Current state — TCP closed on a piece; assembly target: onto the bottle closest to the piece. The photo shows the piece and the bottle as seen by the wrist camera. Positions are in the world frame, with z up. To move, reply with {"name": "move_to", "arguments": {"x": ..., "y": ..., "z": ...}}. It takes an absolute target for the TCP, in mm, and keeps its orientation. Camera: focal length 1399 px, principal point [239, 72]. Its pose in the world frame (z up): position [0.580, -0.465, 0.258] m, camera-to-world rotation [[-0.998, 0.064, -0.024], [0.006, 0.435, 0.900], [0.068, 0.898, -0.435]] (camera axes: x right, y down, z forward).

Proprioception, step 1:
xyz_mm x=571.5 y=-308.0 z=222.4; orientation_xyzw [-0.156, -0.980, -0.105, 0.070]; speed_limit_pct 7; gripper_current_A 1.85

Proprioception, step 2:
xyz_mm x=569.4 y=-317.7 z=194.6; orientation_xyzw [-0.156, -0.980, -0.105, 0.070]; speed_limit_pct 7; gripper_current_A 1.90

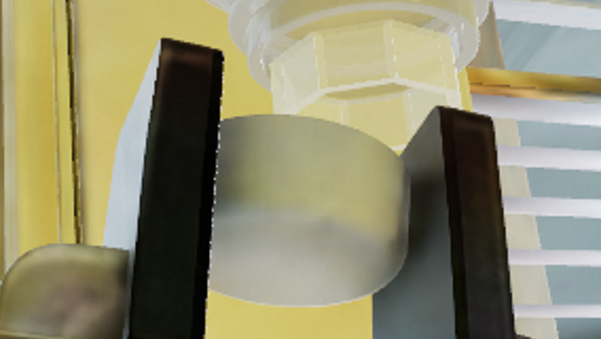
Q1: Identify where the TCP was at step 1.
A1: x=571.5 y=-308.0 z=222.4
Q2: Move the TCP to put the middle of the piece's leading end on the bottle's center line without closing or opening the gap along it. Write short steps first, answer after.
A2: Now at x=569.4 y=-317.7 z=194.6
Move by x=-10.4 y=0.7 z=0.0
x: 569.4 - 10.4 = 559.0
y: -317.7 + 0.7 = -317.0
z: 194.6 + 0.0 = 194.6
=> {"name": "move_to", "arguments": {"x": 559.0, "y": -317.0, "z": 194.6}}
